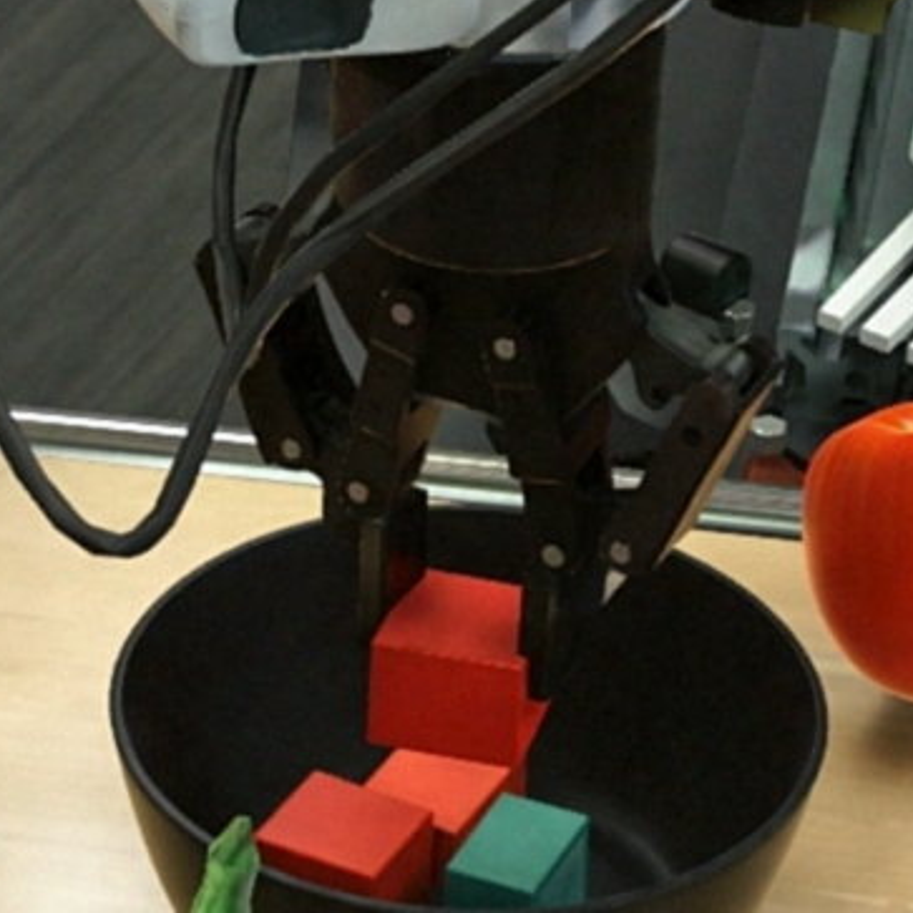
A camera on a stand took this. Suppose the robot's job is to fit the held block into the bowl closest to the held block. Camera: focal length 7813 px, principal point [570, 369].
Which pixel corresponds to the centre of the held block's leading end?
[461, 718]
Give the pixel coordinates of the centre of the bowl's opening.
[469, 702]
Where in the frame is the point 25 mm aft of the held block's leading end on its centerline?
[466, 627]
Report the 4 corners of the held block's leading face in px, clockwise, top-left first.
[406, 666], [555, 692], [517, 771], [365, 745]
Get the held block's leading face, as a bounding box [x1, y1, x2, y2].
[365, 666, 555, 771]
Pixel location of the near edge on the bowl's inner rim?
[459, 909]
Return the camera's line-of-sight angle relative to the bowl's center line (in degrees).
55°
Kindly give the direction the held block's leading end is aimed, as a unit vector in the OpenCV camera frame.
[-0.05, 0.87, 0.49]
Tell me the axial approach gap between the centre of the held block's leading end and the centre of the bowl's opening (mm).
1.3 mm
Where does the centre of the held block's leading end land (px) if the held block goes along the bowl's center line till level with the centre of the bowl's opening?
[461, 723]
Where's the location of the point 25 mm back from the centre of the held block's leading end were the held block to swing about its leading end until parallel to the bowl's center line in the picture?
[465, 631]
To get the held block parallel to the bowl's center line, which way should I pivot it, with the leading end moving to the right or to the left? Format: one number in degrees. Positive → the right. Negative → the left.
0
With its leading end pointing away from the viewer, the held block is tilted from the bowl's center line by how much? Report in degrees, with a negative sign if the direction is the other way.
-4
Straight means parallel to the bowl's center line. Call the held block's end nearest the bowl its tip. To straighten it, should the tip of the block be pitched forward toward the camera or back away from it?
The tip should be pitched back away from the camera.
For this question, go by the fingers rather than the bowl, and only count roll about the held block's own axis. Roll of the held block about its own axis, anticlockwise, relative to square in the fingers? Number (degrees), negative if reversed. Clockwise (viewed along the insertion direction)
12
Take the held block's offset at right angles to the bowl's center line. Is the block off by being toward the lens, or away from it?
Toward the lens, 8.8 mm.
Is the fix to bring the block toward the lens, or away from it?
Away from the lens, 8.8 mm.
